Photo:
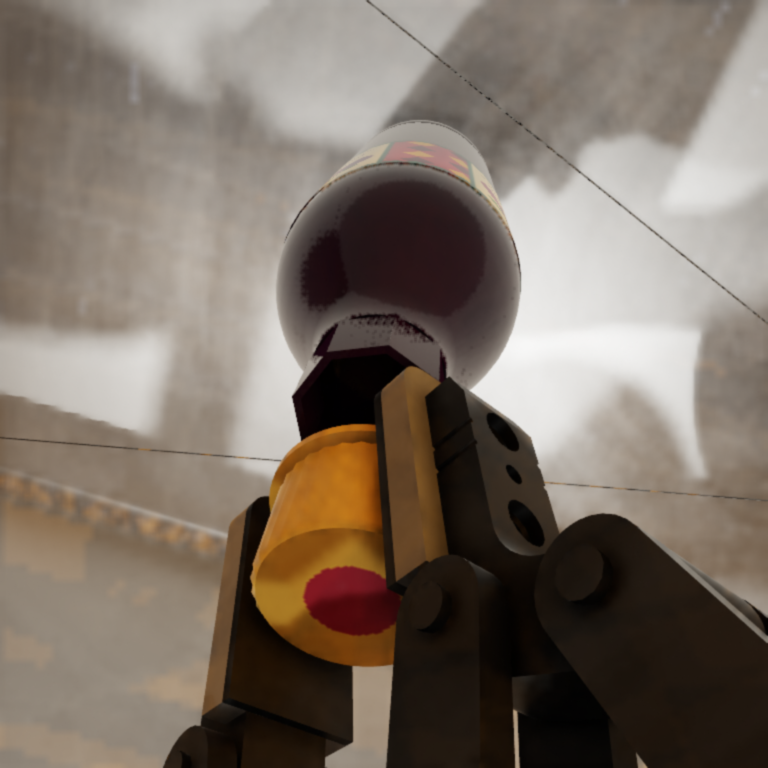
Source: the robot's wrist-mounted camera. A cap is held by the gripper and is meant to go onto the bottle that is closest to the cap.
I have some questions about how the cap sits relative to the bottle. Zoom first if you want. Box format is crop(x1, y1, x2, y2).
crop(200, 290, 600, 690)
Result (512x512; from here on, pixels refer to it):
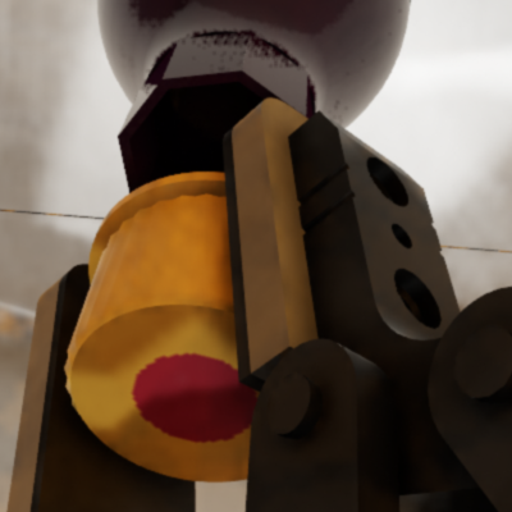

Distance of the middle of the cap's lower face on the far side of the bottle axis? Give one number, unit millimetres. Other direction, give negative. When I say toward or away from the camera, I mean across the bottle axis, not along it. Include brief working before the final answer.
Leading end at (218, 277), bottle at (216, 163)
Gap along the axis ≈ 7.4 mm
Pushed straight on, it lands at (224, 247)
Its miss has a component of 81.4 px away from the camera
Scale that way ≈ 6.67 px/mm
Offset = 81.4 / 6.67 = 12.2 mm
Answer: 12.2

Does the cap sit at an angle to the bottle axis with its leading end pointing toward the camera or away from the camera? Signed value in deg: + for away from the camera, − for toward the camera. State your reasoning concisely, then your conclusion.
If it were straight, the cap would be seen about 33° from end-on
It's seen about 42° from end-on
Its tail end leans 42 - 33 = 9° away from the camera, so its leading end points toward the camera
Answer: -9
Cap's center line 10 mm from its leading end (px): (208, 334)
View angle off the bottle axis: 27°
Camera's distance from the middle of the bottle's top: 12.4 cm
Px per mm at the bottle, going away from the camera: 6.9
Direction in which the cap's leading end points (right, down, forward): [0.11, -0.53, 0.84]
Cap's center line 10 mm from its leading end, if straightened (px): (211, 324)
